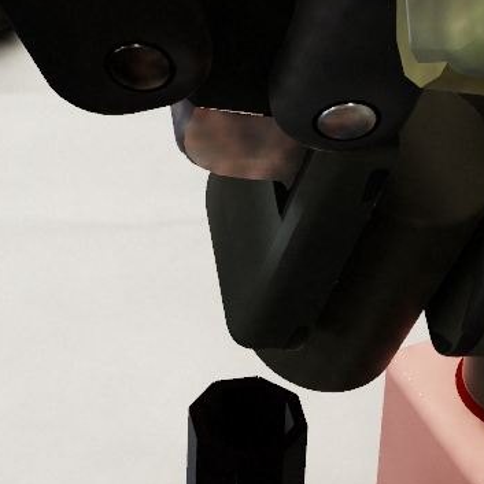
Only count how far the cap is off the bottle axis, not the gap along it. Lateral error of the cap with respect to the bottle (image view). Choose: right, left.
Right
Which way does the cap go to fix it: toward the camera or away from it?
Toward the camera, 3.0 mm.
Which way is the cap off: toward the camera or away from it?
Away from the camera, 3.0 mm.
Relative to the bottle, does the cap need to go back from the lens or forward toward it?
Forward toward the lens, 3.0 mm.
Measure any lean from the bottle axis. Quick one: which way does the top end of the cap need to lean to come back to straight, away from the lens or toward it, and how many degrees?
Away from the lens, 16.5°
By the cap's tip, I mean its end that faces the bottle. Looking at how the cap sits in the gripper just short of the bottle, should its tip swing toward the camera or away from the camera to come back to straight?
Its tip should swing 16.5° toward the camera.
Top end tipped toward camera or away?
toward
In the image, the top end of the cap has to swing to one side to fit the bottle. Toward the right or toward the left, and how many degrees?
Toward the left, 13.6°
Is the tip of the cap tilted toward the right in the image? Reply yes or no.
no
